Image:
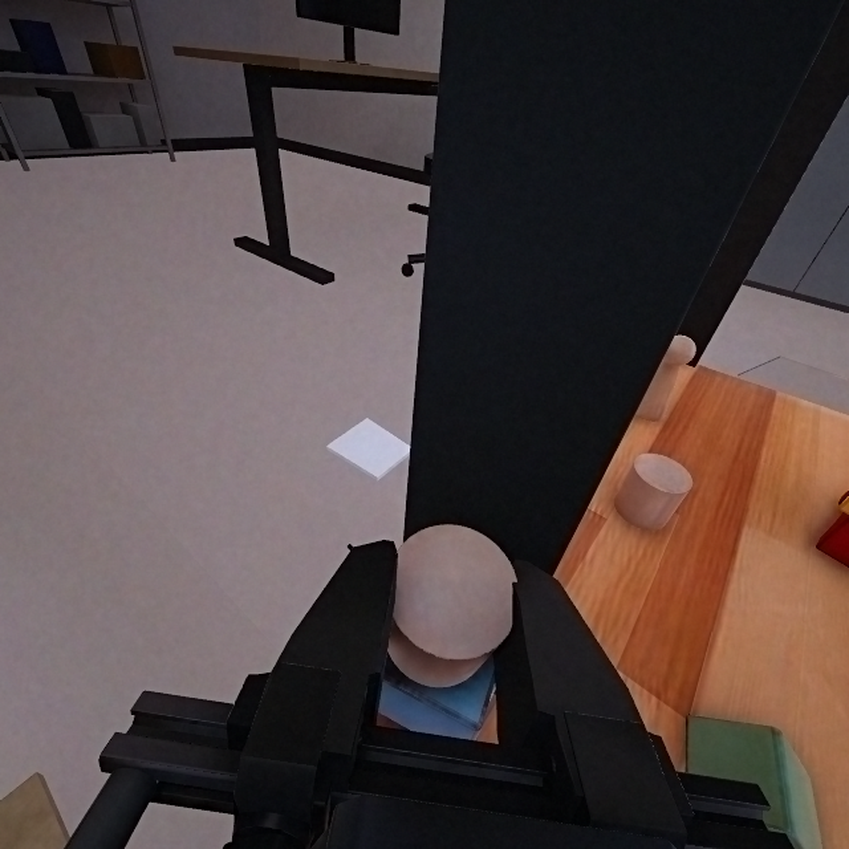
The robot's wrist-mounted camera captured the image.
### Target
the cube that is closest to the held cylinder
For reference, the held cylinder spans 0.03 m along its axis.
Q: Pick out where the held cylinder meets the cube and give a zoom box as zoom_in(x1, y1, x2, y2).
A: zoom_in(250, 460, 590, 800)
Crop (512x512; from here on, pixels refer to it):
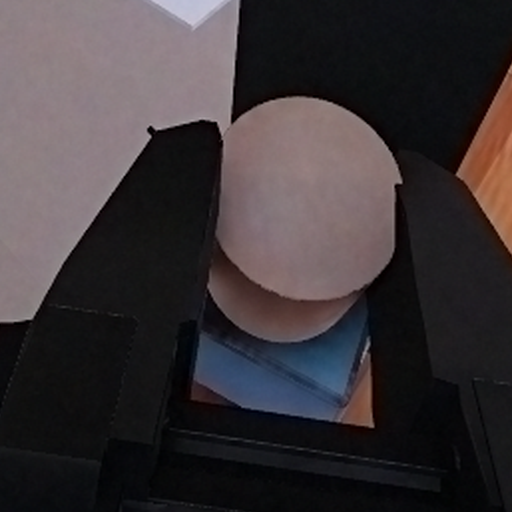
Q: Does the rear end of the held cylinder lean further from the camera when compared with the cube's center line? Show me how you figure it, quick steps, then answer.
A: If it were straight, the held cylinder would be seen about 26° from end-on
It's seen about 17° from end-on
Its rear end leans 26 - 17 = 9° nearer to the camera, so its lower end points further from the camera
=> no
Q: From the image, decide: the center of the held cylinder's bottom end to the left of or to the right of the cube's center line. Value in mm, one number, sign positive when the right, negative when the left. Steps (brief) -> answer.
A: Lower end at (281, 248), cube at (297, 282)
Gap along the axis ≈ 10.3 mm
Pushed straight on, it lands at (276, 274)
Its miss has a component of 21.9 px to the left
Scale that way ≈ 5.35 px/mm
Offset = 21.9 / 5.35 = 4.1 mm
=> -4.1
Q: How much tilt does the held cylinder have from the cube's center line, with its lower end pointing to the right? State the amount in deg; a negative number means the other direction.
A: -4
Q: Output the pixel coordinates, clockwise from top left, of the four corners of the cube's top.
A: (257, 183), (395, 247), (348, 410), (187, 322)
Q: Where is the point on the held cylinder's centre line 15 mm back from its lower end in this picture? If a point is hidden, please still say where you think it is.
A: (292, 221)
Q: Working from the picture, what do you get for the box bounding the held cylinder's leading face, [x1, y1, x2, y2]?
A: [200, 168, 361, 343]
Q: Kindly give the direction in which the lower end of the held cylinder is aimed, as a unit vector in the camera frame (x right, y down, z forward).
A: [-0.10, 0.65, 0.76]
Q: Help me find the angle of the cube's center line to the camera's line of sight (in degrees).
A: 24°
